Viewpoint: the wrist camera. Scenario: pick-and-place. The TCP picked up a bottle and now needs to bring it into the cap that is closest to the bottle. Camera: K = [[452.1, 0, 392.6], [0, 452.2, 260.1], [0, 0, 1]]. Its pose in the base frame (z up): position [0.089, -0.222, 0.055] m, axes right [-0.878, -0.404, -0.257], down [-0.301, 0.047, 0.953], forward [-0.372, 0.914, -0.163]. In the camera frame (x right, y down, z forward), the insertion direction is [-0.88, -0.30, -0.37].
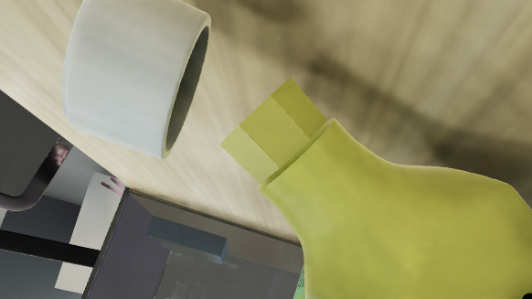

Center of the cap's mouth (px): [186, 90]
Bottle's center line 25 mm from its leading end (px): [334, 194]
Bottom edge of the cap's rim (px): [167, 151]
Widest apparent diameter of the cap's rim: 132 px
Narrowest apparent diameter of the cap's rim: 18 px
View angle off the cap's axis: 83°
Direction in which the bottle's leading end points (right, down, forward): [-0.64, -0.67, -0.38]
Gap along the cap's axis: 12 mm
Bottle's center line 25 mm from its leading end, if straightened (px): [359, 155]
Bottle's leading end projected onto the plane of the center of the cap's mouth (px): [197, 85]

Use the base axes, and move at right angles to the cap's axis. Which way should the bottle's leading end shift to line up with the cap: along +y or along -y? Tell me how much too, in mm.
12 mm -y

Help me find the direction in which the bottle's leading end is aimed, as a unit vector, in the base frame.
[0.90, -0.12, -0.41]

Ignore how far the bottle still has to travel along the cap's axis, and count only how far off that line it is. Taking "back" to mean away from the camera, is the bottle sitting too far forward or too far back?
too far back

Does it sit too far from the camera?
Yes.

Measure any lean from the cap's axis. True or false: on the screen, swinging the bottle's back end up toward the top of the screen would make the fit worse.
False

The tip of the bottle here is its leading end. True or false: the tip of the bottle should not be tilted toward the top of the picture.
True

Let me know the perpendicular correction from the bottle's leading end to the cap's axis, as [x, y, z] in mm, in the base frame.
[0.0, -11.7, 6.1]
